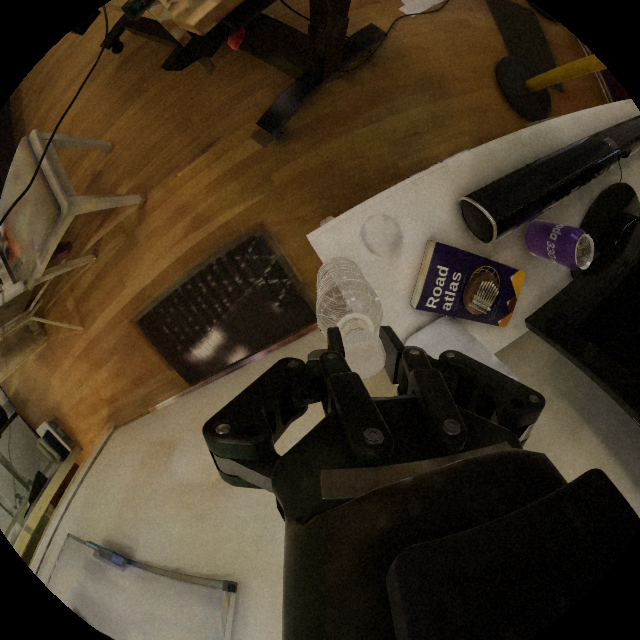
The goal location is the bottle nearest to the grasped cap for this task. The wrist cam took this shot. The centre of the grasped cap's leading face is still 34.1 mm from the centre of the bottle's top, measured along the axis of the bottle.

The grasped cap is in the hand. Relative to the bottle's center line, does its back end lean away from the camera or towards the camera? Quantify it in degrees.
6° away
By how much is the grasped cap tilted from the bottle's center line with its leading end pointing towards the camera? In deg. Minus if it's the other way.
+6
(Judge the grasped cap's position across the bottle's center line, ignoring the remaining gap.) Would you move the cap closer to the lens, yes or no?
No
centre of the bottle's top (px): (356, 338)
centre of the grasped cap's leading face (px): (360, 348)
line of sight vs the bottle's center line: 29°
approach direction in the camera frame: [-0.01, -0.41, 0.91]
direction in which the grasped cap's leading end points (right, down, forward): [-0.02, -0.50, 0.87]
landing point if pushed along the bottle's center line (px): (353, 325)
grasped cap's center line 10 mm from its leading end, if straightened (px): (362, 357)
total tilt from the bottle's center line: 6°
